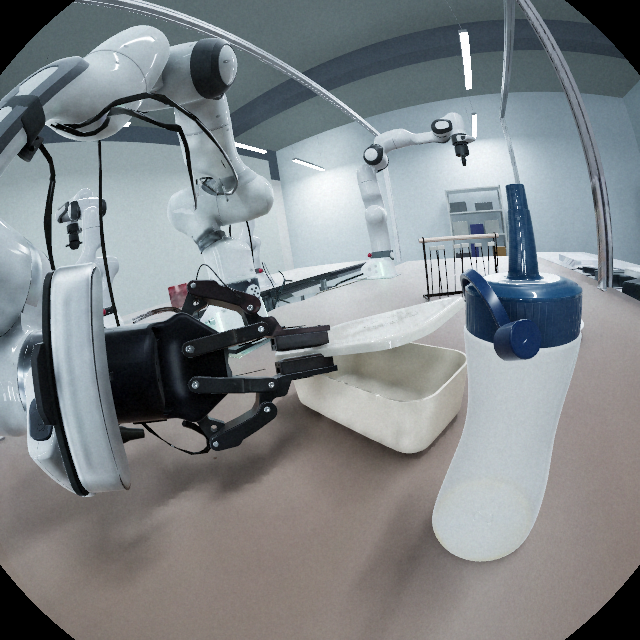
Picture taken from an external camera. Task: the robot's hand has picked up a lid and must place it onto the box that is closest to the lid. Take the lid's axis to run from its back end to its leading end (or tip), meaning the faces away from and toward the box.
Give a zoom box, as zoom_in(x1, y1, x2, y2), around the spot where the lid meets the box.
zoom_in(290, 210, 600, 520)
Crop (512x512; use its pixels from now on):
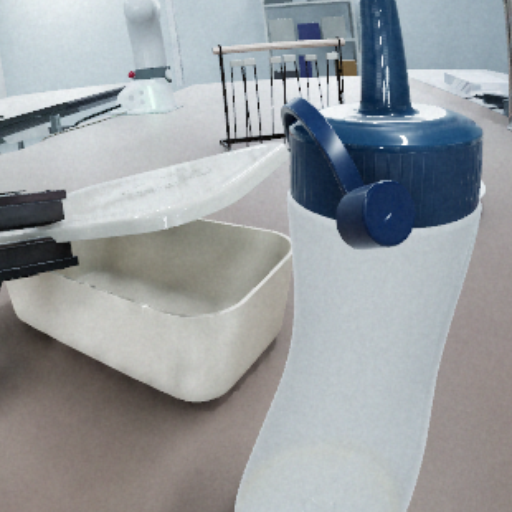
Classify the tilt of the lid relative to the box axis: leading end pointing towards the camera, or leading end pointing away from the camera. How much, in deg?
Towards, 8°
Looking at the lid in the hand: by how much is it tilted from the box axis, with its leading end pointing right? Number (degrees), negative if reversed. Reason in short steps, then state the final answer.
Leading end at x=118, y=205
10 mm back along its center line: x=113, y=189
If it were straight, that would be at x=116, y=189
The difference has a component of 3.5 px left
At about 1.66 px/mm, that's 3.5 / 1.66 = 2.1 mm
Its back end leans asin(2.1 / 10) = 12° that way, so its leading end points right
=> 12
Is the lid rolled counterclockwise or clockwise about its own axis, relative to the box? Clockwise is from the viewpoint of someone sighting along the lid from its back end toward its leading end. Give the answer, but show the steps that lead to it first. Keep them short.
Across its leading end, its midline runs from x=25, y=221 to x=269, y=175
Matched to the box, that would run from x=30, y=219 to x=265, y=179
So it's rolled about 3° counterclockwise
=> Counterclockwise
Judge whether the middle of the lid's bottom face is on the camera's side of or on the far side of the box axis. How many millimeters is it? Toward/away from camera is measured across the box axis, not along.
Unclear from this view: somewhere between 18.0 mm to the camera's side and 6.0 mm to the camera's side. A closer look or another angle would help.
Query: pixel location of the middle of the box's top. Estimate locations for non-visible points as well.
x=132, y=243
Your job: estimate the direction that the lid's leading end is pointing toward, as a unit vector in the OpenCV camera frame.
[0.34, 0.94, 0.06]
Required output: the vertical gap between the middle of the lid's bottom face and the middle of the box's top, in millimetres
29.2 mm
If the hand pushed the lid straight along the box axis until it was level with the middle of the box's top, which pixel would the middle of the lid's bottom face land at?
x=123, y=249
